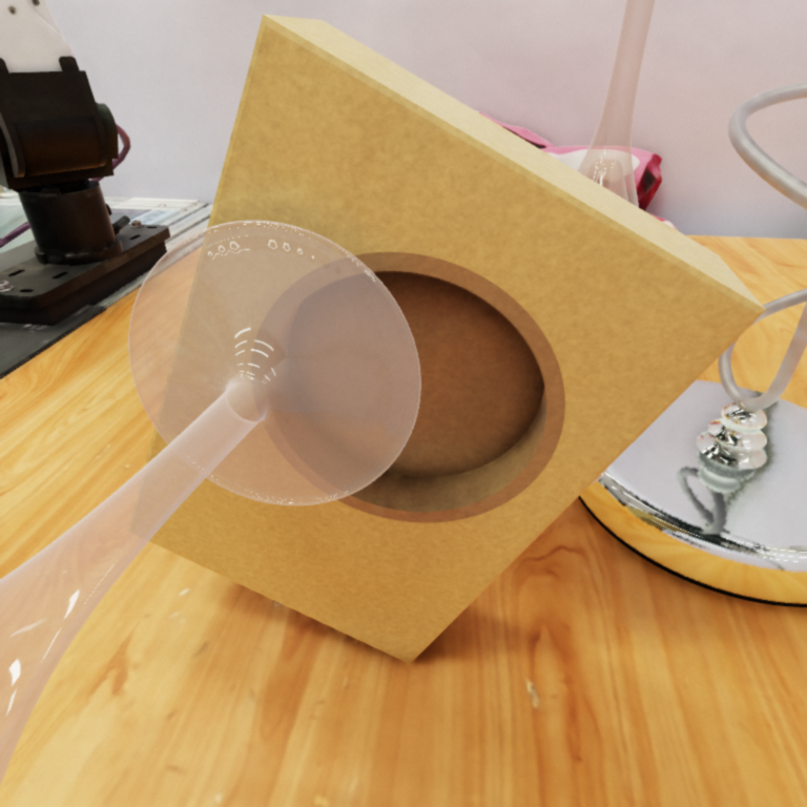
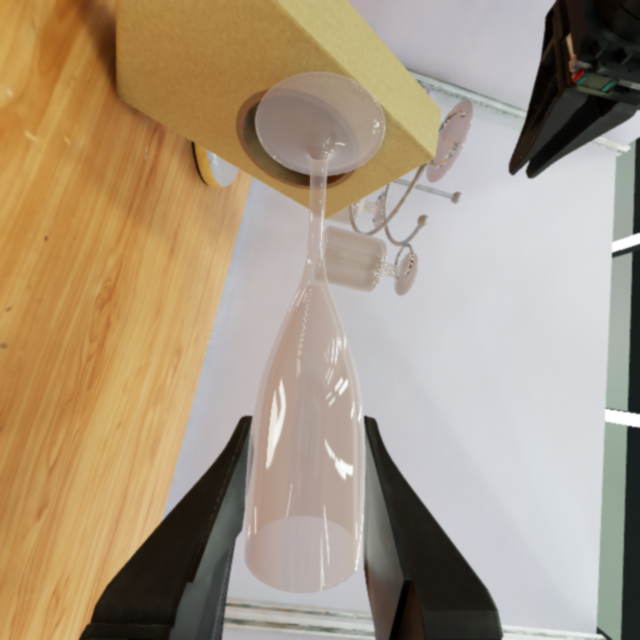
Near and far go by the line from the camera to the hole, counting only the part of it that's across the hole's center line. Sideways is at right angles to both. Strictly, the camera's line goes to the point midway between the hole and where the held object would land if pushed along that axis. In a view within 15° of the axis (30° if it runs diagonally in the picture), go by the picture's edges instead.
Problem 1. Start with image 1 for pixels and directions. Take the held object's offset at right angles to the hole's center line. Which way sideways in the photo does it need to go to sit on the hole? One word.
right
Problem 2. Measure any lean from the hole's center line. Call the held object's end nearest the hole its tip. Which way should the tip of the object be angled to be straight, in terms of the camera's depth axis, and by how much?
Toward the camera, 10°
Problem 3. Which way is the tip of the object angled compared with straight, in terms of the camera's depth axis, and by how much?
Away from the camera, 10°
